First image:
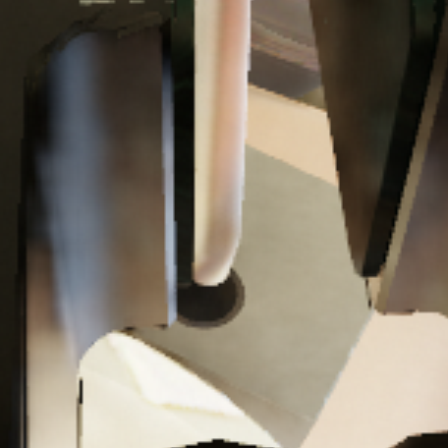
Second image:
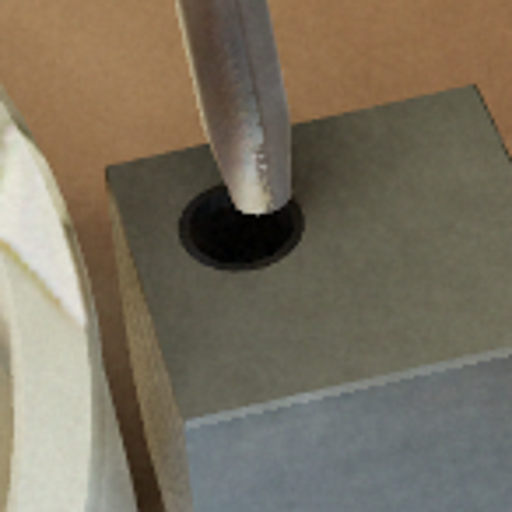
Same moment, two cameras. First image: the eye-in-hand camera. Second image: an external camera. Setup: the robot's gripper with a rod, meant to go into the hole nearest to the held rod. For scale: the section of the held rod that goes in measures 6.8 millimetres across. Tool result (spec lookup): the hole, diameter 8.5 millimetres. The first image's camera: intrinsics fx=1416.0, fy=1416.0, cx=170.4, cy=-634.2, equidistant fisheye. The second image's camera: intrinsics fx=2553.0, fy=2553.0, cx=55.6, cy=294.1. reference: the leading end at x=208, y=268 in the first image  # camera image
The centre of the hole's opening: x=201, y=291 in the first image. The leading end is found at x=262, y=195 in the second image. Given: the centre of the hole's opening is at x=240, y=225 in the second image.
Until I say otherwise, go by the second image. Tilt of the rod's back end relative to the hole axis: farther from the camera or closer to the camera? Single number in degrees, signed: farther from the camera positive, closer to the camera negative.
7

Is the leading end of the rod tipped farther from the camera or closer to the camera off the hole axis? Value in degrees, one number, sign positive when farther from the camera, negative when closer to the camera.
-7

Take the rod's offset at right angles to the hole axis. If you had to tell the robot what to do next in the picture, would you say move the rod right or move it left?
I'd say move it left.

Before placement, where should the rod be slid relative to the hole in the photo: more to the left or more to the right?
It should be slid more to the left.

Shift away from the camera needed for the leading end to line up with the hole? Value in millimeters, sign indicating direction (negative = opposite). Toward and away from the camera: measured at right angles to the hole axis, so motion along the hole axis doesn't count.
-0.9
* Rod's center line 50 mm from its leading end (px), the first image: x=212, y=8
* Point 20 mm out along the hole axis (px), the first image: x=232, y=208
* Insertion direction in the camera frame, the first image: [-0.15, 0.90, 0.41]
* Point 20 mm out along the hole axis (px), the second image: x=224, y=42
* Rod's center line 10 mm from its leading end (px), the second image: x=241, y=96
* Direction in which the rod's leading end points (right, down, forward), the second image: [0.21, 0.75, 0.63]
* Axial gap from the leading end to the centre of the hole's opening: 2.4 mm
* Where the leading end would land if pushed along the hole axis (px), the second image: x=263, y=215
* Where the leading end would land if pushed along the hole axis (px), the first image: x=205, y=277
